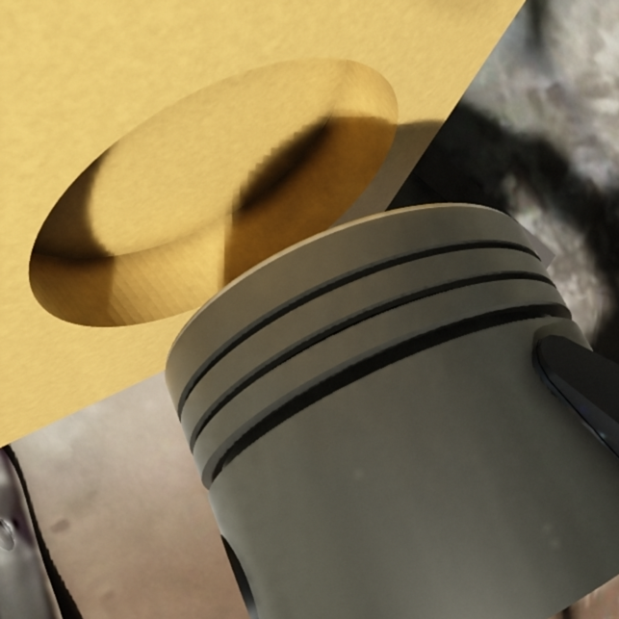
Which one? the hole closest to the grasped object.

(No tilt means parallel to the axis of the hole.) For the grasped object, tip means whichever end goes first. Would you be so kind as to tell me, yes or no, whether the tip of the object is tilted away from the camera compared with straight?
Yes
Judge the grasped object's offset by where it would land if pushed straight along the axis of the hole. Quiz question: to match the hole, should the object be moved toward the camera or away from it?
Toward it
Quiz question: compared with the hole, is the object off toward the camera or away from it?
Away from it
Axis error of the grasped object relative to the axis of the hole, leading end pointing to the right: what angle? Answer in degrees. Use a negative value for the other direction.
+11
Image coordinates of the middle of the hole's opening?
[242, 210]
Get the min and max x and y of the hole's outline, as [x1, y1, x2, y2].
[29, 58, 398, 327]
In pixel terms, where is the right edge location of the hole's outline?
[398, 108]
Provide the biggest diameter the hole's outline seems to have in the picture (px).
413
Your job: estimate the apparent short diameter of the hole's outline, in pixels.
194
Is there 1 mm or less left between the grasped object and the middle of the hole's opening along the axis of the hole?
No
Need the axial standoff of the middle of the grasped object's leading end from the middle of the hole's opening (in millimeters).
26
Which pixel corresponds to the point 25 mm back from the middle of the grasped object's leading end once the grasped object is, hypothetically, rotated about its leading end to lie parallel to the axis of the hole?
[453, 440]
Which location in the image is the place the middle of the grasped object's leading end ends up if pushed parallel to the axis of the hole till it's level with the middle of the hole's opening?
[269, 198]
